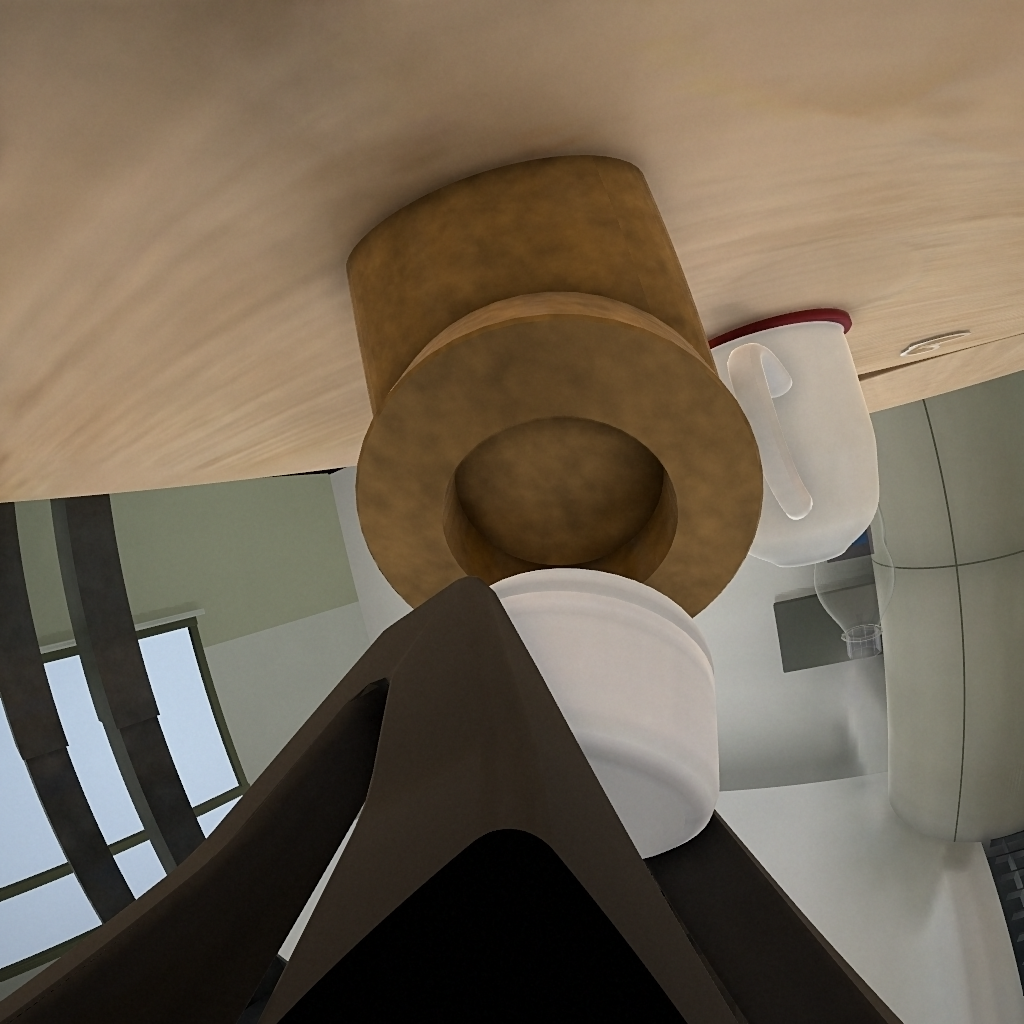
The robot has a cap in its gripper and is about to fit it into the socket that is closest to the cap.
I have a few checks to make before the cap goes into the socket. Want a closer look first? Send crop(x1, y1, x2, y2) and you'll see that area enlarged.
crop(280, 240, 850, 810)
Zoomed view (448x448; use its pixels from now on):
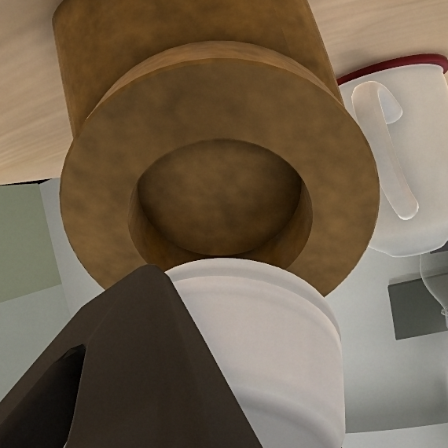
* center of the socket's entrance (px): (220, 225)
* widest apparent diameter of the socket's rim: 186 px
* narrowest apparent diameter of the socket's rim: 153 px
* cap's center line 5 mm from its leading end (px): (231, 353)
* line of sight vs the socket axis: 35.4°
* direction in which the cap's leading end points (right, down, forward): [0.21, -0.55, 0.81]
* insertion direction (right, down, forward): [0.06, -0.56, 0.83]
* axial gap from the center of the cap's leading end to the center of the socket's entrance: 20 mm
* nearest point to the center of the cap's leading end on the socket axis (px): (221, 302)
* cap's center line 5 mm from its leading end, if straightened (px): (236, 353)
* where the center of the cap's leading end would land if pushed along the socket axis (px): (232, 249)

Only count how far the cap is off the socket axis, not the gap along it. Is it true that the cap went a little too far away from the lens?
Yes

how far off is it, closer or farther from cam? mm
farther, 6 mm

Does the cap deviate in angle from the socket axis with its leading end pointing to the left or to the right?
right
